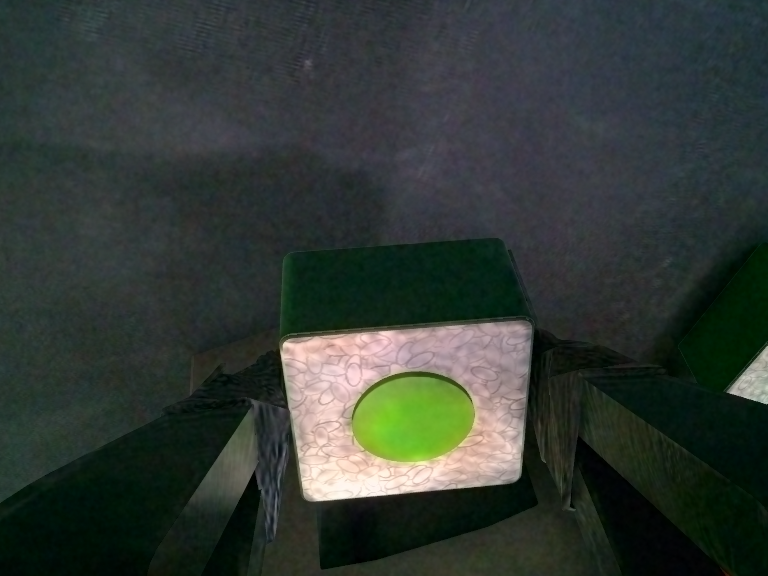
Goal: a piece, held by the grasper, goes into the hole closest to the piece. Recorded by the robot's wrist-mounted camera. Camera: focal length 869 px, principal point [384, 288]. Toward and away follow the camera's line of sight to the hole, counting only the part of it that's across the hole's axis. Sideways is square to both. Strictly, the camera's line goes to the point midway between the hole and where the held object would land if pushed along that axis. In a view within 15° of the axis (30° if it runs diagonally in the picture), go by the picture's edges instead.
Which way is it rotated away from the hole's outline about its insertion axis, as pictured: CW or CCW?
CW

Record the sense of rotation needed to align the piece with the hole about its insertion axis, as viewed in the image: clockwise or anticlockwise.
anticlockwise

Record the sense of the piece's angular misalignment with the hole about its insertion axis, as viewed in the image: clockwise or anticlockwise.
clockwise

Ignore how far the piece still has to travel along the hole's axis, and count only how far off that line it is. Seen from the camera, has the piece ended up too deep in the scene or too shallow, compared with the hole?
Too deep

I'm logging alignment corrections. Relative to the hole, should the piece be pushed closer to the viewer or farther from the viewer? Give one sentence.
It should be pushed closer to the viewer.

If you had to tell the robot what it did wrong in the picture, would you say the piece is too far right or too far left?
I'd say it's too far right.

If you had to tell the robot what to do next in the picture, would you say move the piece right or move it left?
I'd say move it left.

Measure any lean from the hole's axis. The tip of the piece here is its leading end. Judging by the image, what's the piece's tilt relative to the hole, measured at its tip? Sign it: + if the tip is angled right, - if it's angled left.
-17°
